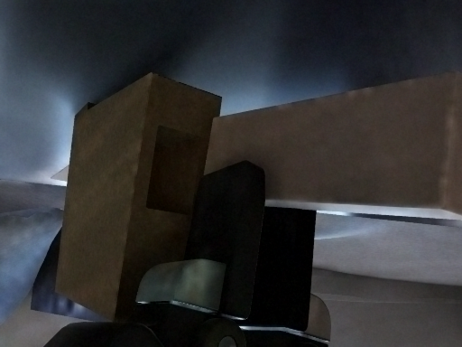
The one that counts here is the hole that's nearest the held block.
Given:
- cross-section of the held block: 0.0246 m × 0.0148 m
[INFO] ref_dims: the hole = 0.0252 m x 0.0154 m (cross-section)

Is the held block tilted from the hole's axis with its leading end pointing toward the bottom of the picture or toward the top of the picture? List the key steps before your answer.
Leading end at [225, 162]
50 mm back along its center line: [357, 154]
If it were straight, that would be at [352, 140]
The difference has a component of 14.9 px toward the bottom of the picture
At about 4.51 px/mm, that's 14.9 / 4.51 = 3.3 mm
Its back end leans asin(3.3 / 50) = 4° that way, so its leading end points toward the top of the picture
Answer: up

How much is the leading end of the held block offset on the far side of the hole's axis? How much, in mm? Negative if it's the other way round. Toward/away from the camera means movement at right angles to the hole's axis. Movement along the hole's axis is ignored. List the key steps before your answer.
Leading end at [225, 162], hole at [174, 170]
Gap along the axis ≈ 7.2 mm
Pushed straight in, it lands at [212, 164]
Its miss has a component of 38.5 px to the far side
Scale that way ≈ 2.75 px/mm
Offset = 38.5 / 2.75 = 14.0 mm
Answer: 14.0

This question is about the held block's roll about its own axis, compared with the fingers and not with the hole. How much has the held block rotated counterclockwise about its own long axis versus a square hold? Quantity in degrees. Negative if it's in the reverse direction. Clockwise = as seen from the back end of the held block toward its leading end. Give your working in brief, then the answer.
Across its leading end, its midline runs from [218, 201] to [231, 123]
Square in the fingers, that would run from [213, 199] to [236, 126]
So it's rolled about 10° counterclockwise
Answer: 10

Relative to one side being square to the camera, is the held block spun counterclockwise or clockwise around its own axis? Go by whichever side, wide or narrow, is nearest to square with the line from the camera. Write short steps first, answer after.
Across its leading end, its midline runs from [218, 201] to [231, 123]
Square to the camera, that would run from [227, 201] to [223, 122]
So it's rolled about 15° clockwise
Answer: clockwise

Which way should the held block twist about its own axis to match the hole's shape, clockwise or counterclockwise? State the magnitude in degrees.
1 degree counterclockwise

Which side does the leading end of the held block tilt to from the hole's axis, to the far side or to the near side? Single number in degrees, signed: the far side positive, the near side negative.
-1

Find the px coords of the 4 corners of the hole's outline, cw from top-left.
[158, 124], [201, 136], [191, 215], [145, 207]

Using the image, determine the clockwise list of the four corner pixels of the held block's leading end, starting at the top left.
[212, 117], [249, 129], [237, 205], [198, 196]

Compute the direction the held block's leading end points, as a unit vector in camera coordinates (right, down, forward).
[-0.60, 0.01, 0.80]

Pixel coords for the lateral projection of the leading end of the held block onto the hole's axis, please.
[186, 168]
